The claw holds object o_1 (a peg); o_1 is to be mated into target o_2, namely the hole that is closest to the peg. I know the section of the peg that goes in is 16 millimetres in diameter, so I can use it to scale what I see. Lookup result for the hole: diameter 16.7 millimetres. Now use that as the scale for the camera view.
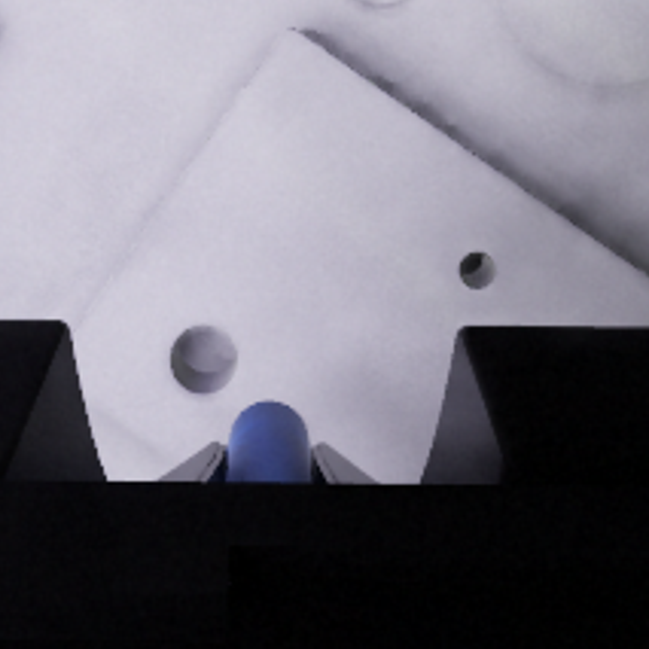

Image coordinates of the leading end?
(269, 442)
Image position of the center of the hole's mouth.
(203, 359)
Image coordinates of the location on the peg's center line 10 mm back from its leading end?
(268, 462)
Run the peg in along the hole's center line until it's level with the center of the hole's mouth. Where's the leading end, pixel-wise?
(272, 355)
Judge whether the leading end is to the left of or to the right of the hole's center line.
right
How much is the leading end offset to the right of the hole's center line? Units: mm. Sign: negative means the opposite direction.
+17.0
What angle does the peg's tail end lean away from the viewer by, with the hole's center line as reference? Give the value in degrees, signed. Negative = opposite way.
-6
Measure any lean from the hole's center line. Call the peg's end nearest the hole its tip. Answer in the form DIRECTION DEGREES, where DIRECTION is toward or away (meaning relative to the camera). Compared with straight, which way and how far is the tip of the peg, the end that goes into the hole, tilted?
away 6
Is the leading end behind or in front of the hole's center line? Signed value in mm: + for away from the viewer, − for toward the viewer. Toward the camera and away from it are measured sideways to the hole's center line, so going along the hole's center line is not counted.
-3.6
